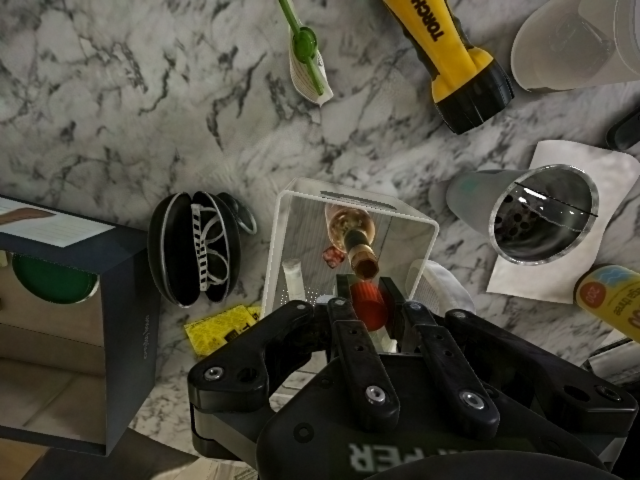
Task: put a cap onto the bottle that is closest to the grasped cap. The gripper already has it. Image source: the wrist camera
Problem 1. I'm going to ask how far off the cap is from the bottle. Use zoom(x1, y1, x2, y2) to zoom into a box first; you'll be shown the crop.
zoom(300, 230, 400, 330)
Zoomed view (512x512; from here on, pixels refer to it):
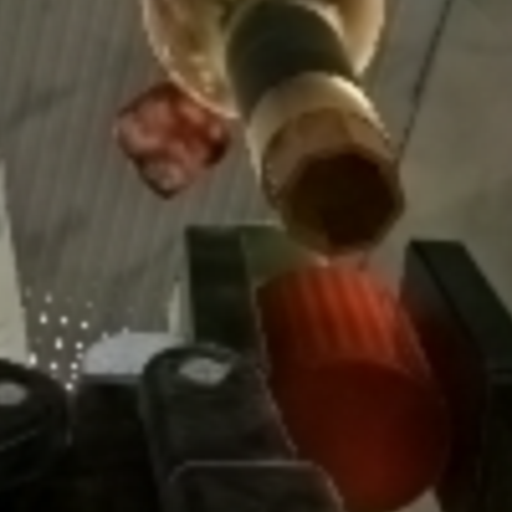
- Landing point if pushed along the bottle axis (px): (285, 227)
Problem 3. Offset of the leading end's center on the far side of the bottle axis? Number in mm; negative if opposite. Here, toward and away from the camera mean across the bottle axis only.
+1.3
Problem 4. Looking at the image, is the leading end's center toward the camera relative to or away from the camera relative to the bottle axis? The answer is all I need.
Away
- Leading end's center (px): (320, 344)
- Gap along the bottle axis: 29.7 mm
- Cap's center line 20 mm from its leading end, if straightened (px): (350, 447)
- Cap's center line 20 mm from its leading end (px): (348, 450)
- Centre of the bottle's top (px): (341, 201)
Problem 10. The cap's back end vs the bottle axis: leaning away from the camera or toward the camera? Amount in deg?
Away, 1°
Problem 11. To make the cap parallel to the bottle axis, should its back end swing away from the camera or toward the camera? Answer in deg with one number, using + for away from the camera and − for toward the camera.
-1
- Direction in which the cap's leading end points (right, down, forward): [0.00, -0.37, 0.93]
